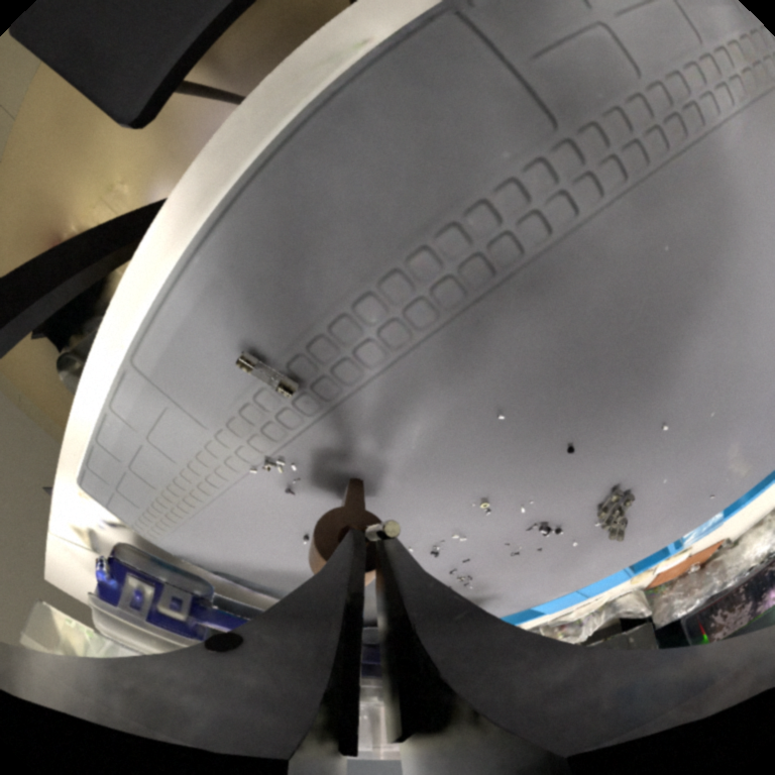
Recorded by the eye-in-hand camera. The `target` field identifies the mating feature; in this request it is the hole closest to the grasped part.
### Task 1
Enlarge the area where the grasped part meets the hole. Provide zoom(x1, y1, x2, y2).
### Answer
zoom(270, 450, 440, 620)
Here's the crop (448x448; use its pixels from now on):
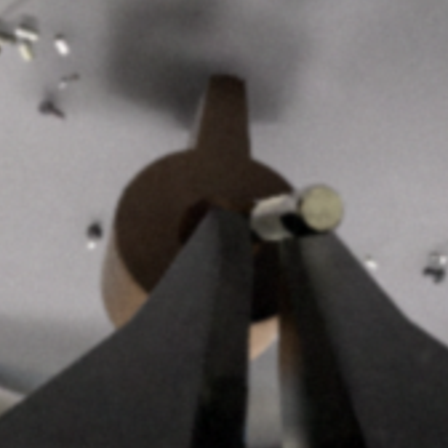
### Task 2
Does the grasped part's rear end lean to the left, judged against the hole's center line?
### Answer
no
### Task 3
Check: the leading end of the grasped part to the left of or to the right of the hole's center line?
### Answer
right
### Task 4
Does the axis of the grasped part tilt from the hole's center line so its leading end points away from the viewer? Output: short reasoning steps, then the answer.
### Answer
Leading end at [255, 223]
10 mm back along its center line: [286, 216]
If it were straight, that would be at [276, 181]
The difference has a component of 23.8 px toward the viewer
At about 7.53 px/mm, that's 23.8 / 7.53 = 3.2 mm
Its rear end leans asin(3.2 / 10) = 19° that way, so its leading end points away from the viewer
Answer: yes
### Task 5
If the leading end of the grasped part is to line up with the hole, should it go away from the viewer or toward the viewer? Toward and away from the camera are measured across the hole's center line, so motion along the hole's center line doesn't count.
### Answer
away
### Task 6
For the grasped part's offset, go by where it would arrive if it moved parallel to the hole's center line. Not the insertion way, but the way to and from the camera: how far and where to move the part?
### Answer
3.0 mm farther from the camera
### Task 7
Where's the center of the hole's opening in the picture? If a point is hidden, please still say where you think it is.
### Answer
[219, 233]
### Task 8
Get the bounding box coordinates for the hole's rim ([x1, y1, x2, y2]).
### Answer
[178, 198, 259, 269]
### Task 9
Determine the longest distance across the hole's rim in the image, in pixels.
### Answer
82
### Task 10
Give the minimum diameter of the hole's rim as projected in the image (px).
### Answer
69
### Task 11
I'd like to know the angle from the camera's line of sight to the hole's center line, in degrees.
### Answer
30
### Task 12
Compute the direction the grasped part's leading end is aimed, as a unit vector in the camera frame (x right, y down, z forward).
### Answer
[-0.39, 0.44, 0.81]
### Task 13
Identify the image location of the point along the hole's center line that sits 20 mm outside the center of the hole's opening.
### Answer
[255, 153]
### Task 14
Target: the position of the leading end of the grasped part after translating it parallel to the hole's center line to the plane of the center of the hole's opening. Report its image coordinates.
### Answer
[235, 263]
